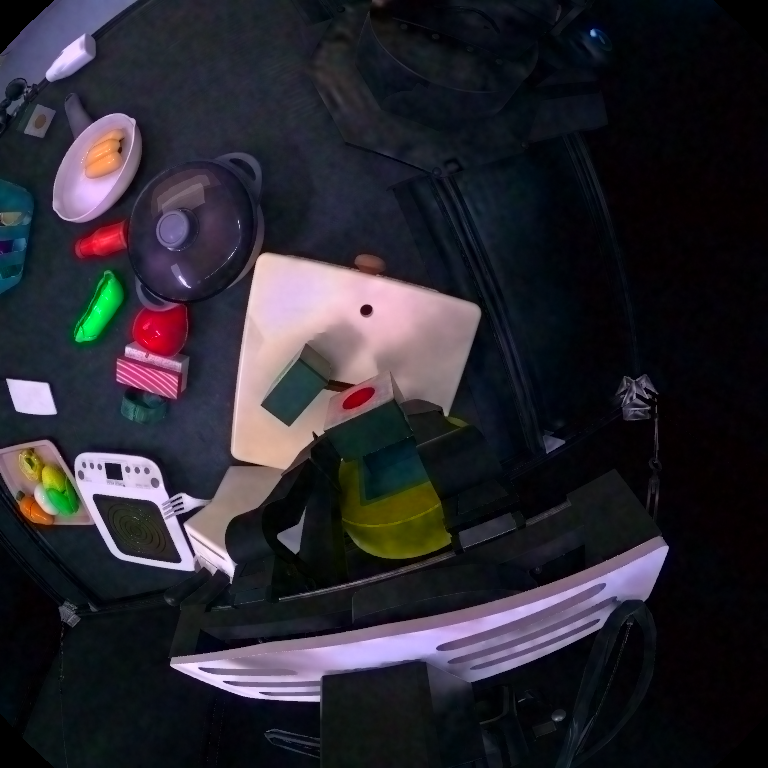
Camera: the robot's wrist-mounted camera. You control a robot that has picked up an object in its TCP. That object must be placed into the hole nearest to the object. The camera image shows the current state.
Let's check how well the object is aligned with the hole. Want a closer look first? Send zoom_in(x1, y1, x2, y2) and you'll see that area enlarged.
zoom_in(330, 380, 500, 550)
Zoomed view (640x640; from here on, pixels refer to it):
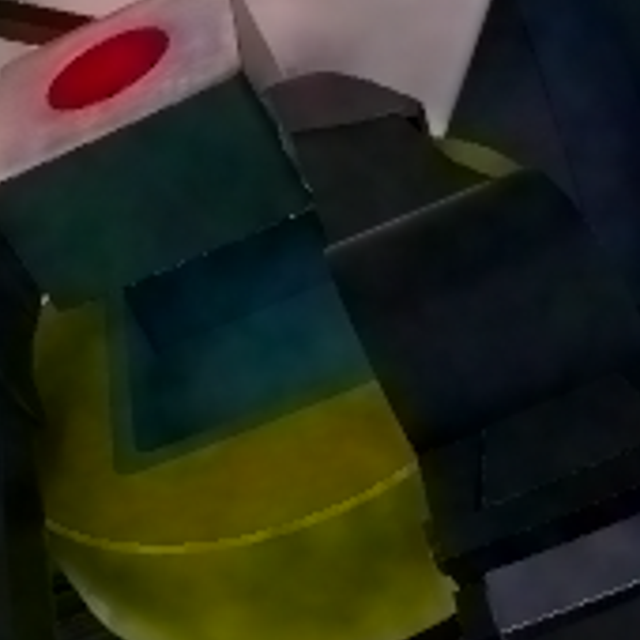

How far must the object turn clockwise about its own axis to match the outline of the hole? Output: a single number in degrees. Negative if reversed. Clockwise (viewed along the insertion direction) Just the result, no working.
-4

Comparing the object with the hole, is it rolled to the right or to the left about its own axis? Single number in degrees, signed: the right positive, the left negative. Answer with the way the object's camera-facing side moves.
-4

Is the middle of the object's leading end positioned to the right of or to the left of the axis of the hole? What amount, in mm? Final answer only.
2.7 mm left

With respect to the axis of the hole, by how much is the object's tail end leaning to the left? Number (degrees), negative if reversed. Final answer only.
4

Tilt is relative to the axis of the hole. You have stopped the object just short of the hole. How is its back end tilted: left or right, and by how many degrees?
Left, 4°

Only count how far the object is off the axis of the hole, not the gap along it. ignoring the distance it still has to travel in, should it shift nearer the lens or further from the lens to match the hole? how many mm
nearer the lens, 15.8 mm

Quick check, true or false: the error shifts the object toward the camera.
False
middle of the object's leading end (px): (179, 191)
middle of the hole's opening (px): (261, 311)
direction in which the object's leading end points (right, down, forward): [0.44, 0.82, 0.38]
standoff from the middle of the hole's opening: 13.6 mm
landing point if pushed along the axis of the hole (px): (216, 265)
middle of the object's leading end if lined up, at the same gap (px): (223, 233)
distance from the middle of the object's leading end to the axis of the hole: 16.0 mm
